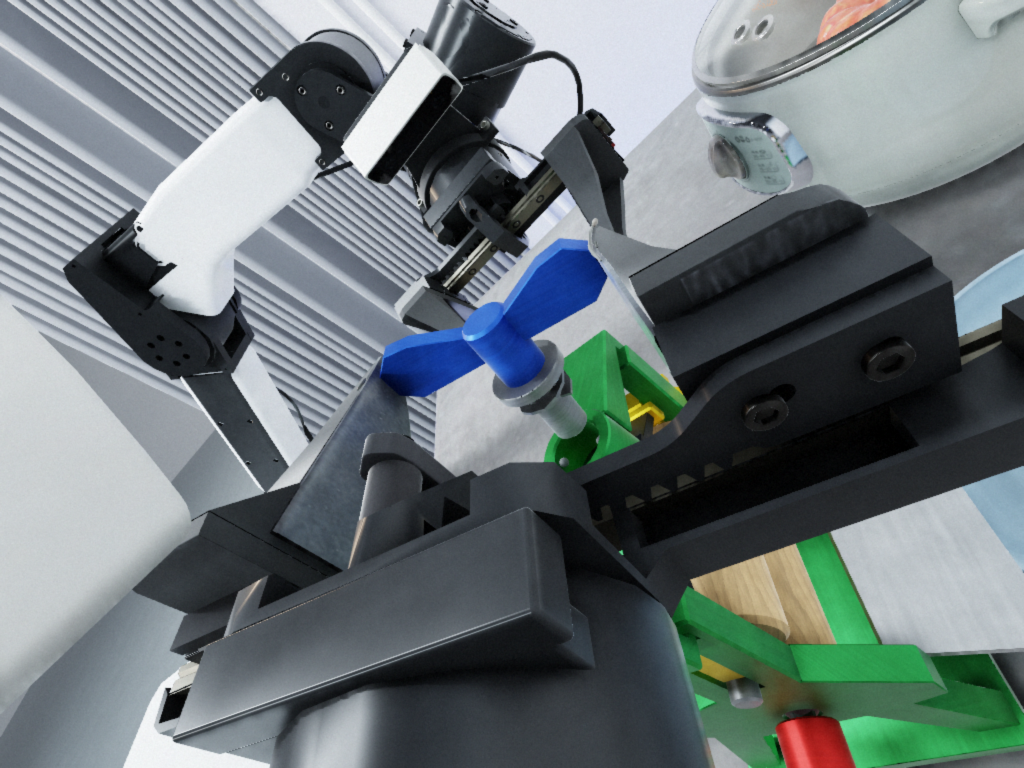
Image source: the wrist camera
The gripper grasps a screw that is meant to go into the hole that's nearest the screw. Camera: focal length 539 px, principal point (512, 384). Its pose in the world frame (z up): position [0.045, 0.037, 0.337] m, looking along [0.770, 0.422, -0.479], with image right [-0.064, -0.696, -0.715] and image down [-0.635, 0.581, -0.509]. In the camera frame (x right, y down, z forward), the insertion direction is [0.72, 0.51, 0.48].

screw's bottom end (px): (573, 426)
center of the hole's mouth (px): (574, 446)
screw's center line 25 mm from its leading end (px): (533, 379)
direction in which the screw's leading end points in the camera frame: [0.56, 0.62, 0.55]
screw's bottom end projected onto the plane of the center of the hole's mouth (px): (584, 434)
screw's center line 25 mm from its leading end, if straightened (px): (520, 388)
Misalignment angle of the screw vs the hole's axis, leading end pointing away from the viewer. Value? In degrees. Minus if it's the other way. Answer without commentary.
5
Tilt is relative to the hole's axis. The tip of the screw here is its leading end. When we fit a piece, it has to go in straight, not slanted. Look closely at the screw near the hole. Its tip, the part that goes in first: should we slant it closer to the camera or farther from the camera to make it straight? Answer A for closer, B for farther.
A
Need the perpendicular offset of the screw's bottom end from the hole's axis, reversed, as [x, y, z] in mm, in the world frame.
[-2.3, 4.8, 0.0]
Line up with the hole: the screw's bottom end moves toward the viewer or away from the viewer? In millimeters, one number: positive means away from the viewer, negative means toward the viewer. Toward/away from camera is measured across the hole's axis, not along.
0
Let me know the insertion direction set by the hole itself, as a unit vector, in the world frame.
[0.00, 0.00, -1.00]
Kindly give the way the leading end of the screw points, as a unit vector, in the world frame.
[-0.01, 0.21, -0.98]
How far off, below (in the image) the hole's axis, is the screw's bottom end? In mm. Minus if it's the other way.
-5
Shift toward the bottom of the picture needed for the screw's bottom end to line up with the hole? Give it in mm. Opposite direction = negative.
5
